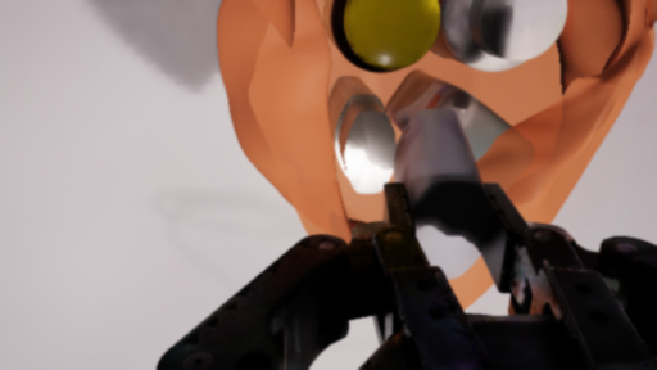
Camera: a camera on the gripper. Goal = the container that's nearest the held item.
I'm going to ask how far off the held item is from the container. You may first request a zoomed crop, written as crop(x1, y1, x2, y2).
crop(280, 50, 560, 330)
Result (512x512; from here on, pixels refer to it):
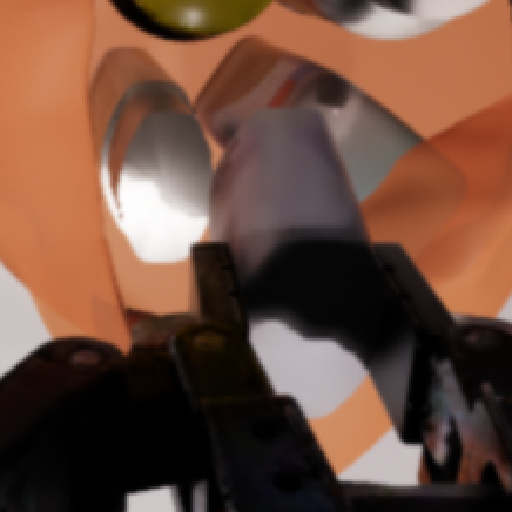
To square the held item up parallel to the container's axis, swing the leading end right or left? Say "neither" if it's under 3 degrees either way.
Left
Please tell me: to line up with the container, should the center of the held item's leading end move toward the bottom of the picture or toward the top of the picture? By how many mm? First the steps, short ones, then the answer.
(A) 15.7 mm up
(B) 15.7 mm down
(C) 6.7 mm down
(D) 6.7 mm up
Leading end at (274,199), container at (167,189)
Gap along the axis ≈ 30.6 mm
Pushed straight on, it lands at (243,163)
Its miss has a component of 25.2 px toward the top of the picture
Scale that way ≈ 3.75 px/mm
Offset = 25.2 / 3.75 = 6.7 mm
Answer: C
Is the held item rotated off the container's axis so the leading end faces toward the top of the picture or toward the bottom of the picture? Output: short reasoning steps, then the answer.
Leading end at (274,199)
30 mm back along its center line: (294,285)
If it were straight, that would be at (315,247)
The difference has a component of 41.0 px toward the bottom of the picture
At about 4.81 px/mm, that's 41.0 / 4.81 = 8.5 mm
Its rear end leans asin(8.5 / 30) = 16° that way, so its leading end points toward the top of the picture
Answer: Up
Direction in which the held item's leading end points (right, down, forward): [0.04, -0.61, 0.80]
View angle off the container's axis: 19 degrees
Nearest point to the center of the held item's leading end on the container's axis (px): (186,229)
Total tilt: 17 degrees
